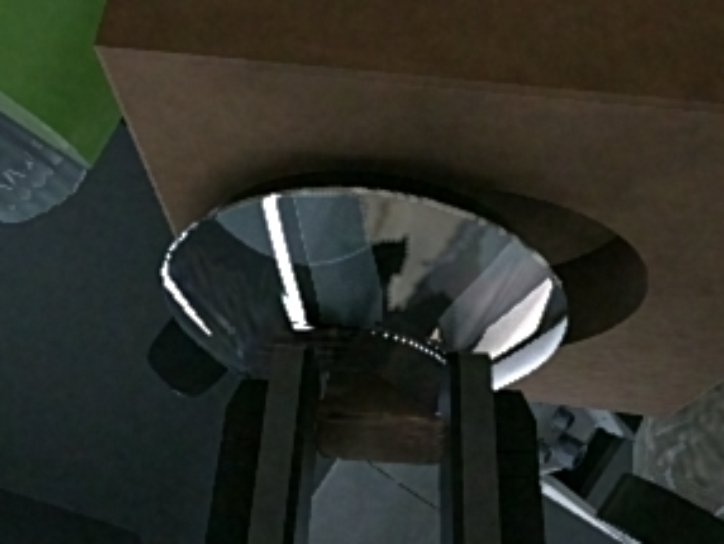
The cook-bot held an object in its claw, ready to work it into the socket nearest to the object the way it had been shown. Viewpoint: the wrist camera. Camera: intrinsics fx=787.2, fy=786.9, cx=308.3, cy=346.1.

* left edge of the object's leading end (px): (192, 272)
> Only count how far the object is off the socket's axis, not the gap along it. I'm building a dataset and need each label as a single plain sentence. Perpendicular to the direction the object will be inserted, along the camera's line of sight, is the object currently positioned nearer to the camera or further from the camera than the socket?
It is positioned nearer to the camera.
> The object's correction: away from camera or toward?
Away from the camera.
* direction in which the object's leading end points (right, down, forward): [0.13, -0.87, 0.47]
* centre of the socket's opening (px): (442, 287)
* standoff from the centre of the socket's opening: 6.1 mm
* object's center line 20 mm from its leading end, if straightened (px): (350, 380)
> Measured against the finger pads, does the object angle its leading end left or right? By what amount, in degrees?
right, 3 degrees
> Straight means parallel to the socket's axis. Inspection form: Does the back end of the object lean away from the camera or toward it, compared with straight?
The back end leans 8° toward the camera.
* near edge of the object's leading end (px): (365, 170)
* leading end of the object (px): (362, 287)
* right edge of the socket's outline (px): (638, 308)
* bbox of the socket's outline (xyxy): [255, 184, 648, 354]
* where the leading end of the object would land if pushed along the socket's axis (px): (366, 261)
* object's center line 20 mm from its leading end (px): (352, 375)
